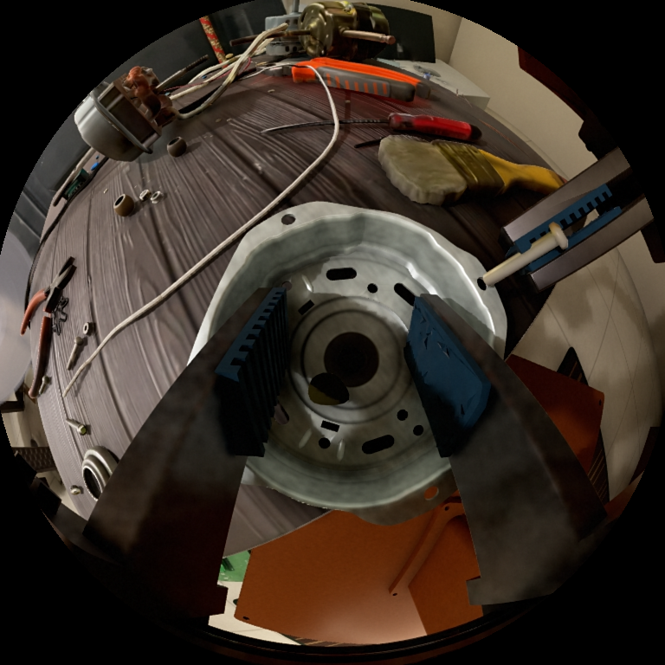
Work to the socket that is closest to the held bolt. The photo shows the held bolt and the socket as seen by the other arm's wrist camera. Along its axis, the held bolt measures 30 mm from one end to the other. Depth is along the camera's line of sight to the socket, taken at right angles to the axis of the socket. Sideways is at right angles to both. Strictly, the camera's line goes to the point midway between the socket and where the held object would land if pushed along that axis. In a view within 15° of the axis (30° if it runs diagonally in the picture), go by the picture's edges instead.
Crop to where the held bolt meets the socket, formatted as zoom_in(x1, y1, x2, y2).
zoom_in(450, 200, 570, 320)
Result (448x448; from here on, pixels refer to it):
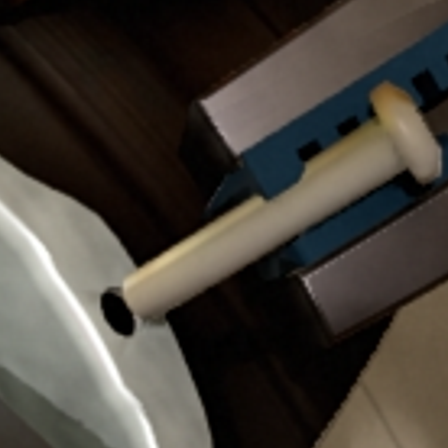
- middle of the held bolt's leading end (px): (133, 301)
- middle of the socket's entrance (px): (121, 311)
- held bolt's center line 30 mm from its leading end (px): (422, 122)
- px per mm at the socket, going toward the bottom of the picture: 11.6
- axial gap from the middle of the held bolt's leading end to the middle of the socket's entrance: 1.9 mm
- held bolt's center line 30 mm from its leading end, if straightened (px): (377, 119)
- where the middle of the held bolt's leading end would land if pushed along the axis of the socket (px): (121, 310)
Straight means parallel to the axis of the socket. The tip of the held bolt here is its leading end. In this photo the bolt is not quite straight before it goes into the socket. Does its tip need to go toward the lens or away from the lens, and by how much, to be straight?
Away from the lens, 20°
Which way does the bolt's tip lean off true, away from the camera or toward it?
Toward
